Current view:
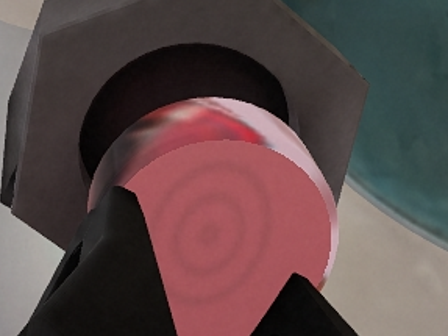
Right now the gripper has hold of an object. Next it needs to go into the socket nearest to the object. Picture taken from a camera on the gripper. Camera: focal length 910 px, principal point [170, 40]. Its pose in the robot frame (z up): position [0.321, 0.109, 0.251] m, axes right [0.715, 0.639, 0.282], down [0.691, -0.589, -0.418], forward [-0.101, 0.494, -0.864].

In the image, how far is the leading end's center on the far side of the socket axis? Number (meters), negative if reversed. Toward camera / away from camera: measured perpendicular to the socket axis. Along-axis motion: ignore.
0.0064

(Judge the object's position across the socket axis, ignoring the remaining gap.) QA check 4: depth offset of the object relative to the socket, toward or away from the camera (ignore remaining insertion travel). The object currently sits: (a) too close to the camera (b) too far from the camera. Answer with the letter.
b

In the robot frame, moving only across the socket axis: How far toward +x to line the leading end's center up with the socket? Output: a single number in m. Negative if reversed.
-0.0048

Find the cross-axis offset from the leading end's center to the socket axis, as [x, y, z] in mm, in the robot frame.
[-4.8, 1.8, 3.9]

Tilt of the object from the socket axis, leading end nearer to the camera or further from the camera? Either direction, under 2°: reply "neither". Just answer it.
neither

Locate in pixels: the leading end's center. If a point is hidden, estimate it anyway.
[203, 202]

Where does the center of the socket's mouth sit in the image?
[190, 150]

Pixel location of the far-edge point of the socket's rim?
[219, 244]

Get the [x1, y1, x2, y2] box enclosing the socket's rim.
[78, 43, 300, 249]

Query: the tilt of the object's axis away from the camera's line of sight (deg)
28°

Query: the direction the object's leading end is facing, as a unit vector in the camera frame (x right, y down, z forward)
[-0.10, -0.29, 0.95]

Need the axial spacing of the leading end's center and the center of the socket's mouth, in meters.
0.0123 m

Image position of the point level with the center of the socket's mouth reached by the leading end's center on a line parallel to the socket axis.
[195, 176]

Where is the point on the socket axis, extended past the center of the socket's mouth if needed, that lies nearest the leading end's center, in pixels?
[198, 174]

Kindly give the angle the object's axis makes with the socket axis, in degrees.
0°

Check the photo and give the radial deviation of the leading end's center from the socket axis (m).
0.0065 m
